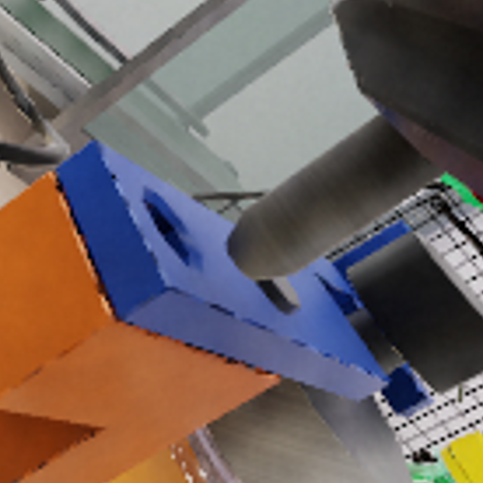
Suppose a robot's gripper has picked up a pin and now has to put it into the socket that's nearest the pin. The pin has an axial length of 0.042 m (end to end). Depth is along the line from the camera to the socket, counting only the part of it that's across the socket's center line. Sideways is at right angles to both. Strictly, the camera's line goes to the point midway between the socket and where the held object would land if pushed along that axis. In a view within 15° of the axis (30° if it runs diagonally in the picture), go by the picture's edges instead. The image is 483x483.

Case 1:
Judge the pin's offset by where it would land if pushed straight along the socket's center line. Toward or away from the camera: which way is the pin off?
Toward the camera

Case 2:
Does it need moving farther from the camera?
Yes.
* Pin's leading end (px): (237, 262)
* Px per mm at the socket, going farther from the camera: 2.3
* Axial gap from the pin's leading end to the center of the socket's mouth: 5.2 mm
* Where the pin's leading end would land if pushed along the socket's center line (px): (197, 288)
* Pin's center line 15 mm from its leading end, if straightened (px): (363, 180)
